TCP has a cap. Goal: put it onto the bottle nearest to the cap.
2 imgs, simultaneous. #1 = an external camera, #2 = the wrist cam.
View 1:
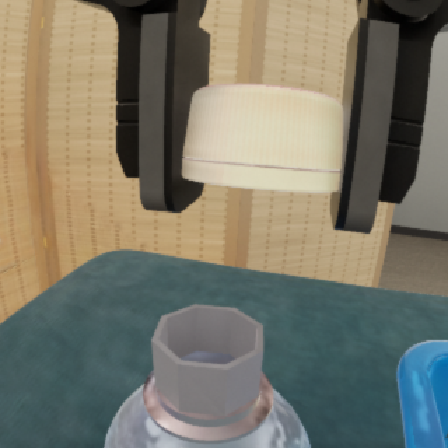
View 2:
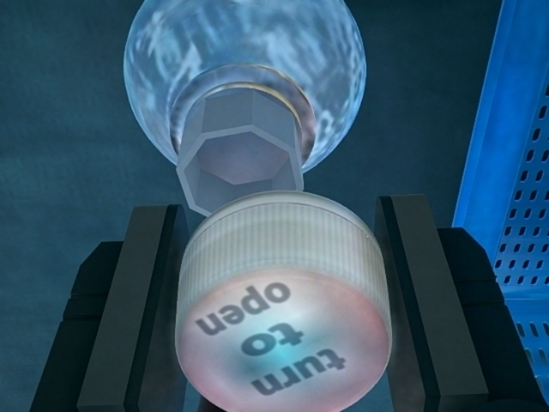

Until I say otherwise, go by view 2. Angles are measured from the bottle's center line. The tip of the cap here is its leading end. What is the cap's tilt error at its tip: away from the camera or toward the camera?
The tip is off by 6° away from the camera.
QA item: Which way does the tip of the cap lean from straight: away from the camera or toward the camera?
The tip leans 6° away from the camera.
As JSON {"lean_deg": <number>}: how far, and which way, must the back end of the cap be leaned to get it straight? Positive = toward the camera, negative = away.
{"lean_deg": -6}
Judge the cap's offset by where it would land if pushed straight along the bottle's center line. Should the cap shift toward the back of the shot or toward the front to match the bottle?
Toward the back
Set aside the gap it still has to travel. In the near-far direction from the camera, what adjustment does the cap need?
Move it farther from the camera.
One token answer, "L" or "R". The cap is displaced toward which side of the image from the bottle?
R
